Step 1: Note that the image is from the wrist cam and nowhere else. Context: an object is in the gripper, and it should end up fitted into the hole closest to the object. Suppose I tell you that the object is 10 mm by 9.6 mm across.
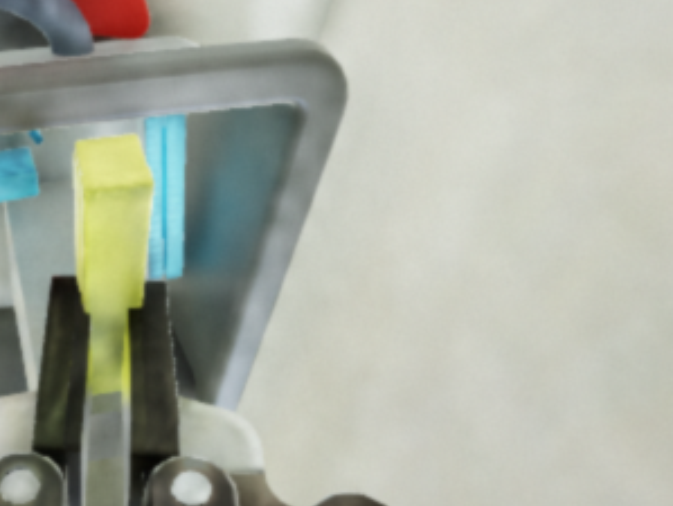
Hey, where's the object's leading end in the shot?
[105, 374]
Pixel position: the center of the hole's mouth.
[101, 436]
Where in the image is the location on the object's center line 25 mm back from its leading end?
[108, 300]
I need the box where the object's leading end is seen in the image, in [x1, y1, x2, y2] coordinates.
[77, 350, 133, 399]
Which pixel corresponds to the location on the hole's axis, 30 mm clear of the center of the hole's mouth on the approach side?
[105, 344]
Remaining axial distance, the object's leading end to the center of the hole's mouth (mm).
12 mm
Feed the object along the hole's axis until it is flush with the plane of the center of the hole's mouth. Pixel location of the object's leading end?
[103, 407]
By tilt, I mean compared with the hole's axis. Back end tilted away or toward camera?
toward
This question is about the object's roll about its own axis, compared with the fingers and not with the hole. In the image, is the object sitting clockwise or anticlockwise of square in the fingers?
anticlockwise
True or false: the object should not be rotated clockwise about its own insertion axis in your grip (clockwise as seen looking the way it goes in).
False
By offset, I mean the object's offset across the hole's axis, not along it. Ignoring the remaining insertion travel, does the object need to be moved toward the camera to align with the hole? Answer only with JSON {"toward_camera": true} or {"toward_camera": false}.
{"toward_camera": true}
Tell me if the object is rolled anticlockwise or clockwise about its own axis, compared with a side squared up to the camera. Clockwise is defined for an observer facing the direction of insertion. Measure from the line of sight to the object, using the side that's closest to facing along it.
anticlockwise
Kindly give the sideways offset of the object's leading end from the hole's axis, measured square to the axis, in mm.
7
